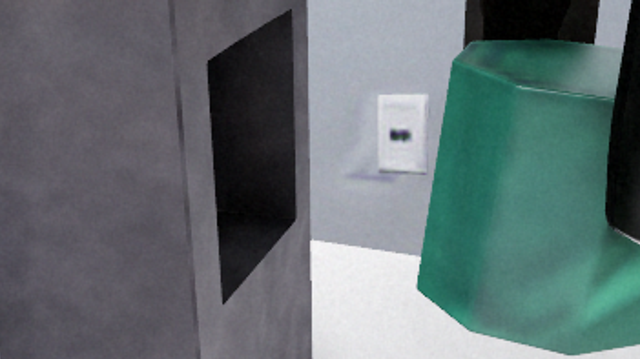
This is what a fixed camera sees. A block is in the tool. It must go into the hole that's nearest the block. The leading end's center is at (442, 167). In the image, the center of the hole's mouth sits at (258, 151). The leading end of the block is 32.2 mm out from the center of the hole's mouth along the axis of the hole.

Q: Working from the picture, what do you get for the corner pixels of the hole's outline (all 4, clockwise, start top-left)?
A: (206, 60), (292, 7), (296, 219), (222, 307)

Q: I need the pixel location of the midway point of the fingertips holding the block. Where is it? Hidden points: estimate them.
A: (588, 185)

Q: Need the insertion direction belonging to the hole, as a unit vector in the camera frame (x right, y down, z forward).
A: [-0.90, -0.12, 0.41]

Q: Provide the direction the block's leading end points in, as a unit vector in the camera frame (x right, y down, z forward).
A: [-0.90, -0.22, 0.38]

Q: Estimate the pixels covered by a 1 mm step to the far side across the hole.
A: 1.9

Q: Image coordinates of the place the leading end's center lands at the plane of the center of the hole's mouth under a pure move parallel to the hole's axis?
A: (264, 153)

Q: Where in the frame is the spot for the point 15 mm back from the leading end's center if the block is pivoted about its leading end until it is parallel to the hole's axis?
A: (535, 175)

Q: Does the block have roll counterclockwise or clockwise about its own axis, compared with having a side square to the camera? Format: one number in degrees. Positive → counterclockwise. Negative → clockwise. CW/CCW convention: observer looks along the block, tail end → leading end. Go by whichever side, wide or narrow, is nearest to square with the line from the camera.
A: 19

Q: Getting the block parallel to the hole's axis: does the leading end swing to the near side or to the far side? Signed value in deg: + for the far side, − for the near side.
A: 1

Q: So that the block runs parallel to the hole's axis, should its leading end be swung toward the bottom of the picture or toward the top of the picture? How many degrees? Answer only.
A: 5 degrees down

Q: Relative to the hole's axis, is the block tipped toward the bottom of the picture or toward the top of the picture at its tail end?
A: down

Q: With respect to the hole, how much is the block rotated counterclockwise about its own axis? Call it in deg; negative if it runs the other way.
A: -3

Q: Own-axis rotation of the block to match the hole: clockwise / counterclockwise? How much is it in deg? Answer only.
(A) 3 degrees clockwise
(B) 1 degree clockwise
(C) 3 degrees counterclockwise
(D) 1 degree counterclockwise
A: C

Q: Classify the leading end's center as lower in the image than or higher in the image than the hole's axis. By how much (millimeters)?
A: 0 mm

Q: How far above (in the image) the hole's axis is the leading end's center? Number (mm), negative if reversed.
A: 0

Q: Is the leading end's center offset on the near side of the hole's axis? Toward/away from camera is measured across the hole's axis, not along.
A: no
